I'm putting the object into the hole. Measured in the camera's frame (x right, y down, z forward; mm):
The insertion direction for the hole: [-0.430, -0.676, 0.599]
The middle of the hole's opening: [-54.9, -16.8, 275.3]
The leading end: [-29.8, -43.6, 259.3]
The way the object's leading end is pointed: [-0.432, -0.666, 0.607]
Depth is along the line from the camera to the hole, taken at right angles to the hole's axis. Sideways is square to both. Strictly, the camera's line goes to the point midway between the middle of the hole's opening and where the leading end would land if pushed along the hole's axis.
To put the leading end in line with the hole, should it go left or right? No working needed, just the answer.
Left

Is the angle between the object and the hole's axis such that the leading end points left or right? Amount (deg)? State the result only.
0.4° left

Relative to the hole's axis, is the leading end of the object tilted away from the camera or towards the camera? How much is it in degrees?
0.7° away

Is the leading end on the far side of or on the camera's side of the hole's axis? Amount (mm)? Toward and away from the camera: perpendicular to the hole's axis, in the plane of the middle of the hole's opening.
22 mm to the camera's side
